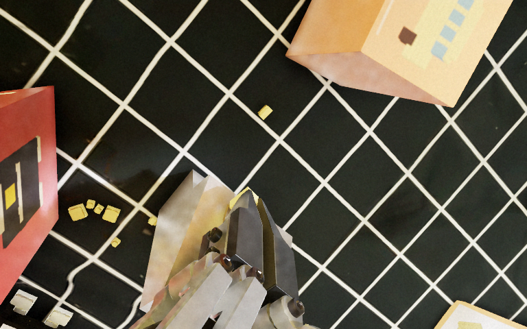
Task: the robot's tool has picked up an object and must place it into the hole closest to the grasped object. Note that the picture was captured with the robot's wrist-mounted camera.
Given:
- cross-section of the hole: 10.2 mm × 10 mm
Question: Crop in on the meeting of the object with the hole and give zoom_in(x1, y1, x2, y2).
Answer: zoom_in(180, 160, 280, 260)
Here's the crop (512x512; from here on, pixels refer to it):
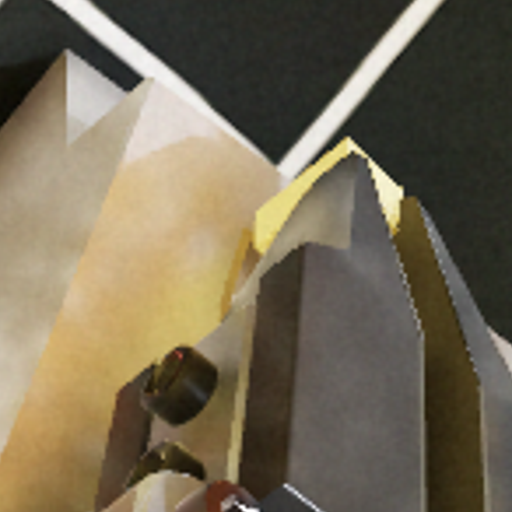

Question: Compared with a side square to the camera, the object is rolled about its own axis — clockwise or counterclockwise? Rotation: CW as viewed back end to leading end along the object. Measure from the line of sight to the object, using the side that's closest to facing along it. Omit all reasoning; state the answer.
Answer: counterclockwise
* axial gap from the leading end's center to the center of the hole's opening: 4.4 mm
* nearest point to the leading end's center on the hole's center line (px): (307, 286)
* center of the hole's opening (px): (278, 307)

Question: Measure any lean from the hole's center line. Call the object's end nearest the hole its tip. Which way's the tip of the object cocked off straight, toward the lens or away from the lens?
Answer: Toward

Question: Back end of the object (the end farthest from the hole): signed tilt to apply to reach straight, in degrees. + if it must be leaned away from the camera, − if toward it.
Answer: -18°

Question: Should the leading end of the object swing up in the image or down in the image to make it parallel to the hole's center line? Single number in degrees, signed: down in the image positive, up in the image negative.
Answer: -3

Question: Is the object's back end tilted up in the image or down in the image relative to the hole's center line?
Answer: up
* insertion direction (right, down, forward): [-0.66, 0.52, 0.54]
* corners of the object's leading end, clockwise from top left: (255, 211), (311, 261), (312, 308), (254, 256)

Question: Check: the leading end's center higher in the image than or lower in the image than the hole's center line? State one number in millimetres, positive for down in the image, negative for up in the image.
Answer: -3.4

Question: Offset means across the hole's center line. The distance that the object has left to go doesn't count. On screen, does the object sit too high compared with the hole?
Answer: Yes
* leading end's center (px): (283, 259)
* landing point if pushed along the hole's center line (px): (254, 280)
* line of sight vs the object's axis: 68°

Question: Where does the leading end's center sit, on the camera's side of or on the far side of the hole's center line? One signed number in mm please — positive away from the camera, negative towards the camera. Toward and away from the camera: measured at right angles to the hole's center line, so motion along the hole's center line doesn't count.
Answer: -0.6
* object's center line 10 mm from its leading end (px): (363, 195)
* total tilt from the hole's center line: 18°
